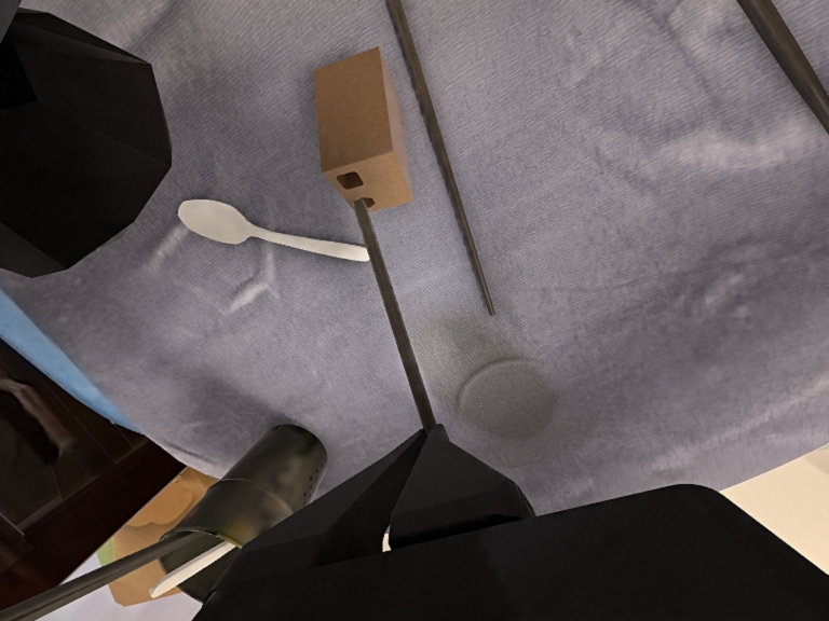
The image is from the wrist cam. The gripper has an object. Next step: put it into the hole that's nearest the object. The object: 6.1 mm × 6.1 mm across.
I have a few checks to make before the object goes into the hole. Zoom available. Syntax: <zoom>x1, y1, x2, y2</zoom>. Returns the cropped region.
<zoom>300, 140, 410, 250</zoom>
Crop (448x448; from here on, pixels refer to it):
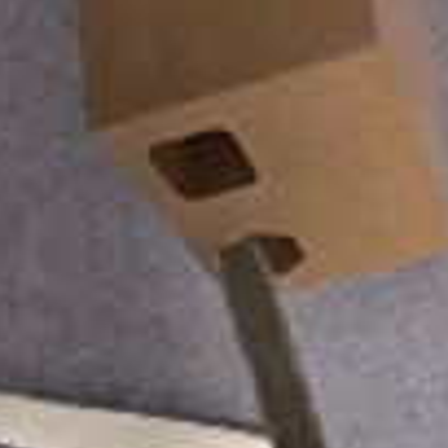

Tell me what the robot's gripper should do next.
Swing the object's rear end 10° left and 2° away from the camera, pivoting on its leading end. Turn it 10° counterclockwise, as seen from its rear end. Move the object 3 mm left and 3 mm towards the camera. Then slide it straight in.

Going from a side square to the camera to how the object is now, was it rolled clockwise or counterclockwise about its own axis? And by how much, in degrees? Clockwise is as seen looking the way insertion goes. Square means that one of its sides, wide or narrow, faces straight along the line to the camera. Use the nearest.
Hard to tell from this view: probably between 13° clockwise and 17° counterclockwise. A closer look or another angle would help.
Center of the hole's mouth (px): (204, 166)
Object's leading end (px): (237, 250)
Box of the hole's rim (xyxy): [140, 124, 263, 203]
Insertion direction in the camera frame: [-0.13, -0.98, 0.17]
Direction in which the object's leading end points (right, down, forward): [-0.31, -0.93, 0.17]
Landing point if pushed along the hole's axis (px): (230, 184)
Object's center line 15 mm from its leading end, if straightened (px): (249, 362)
